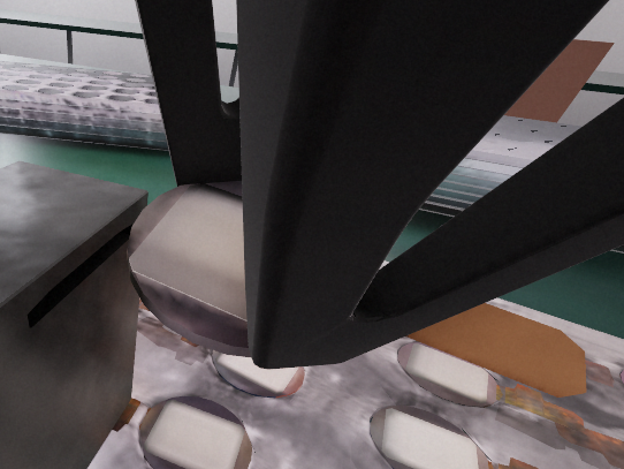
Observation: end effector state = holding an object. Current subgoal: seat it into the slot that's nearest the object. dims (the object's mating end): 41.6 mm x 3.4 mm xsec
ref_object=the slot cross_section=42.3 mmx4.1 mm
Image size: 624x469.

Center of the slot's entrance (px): (89, 265)
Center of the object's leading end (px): (140, 216)
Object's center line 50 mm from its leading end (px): (428, 312)
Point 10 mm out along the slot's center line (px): (132, 279)
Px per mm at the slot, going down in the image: 4.9
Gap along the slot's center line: 9.2 mm
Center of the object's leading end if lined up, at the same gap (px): (129, 277)
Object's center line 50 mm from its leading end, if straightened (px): (437, 292)
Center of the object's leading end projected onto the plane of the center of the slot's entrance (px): (97, 206)
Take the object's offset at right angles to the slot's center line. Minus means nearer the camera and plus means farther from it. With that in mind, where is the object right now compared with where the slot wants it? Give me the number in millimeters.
-2.2 mm
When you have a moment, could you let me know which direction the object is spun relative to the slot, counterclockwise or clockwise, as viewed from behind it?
Counterclockwise
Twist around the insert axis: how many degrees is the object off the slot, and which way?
14°, counterclockwise
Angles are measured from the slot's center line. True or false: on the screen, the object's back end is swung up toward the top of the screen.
False
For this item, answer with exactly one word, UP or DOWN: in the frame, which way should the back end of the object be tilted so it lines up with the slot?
UP
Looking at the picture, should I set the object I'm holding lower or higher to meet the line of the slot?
lower
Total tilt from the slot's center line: 4°
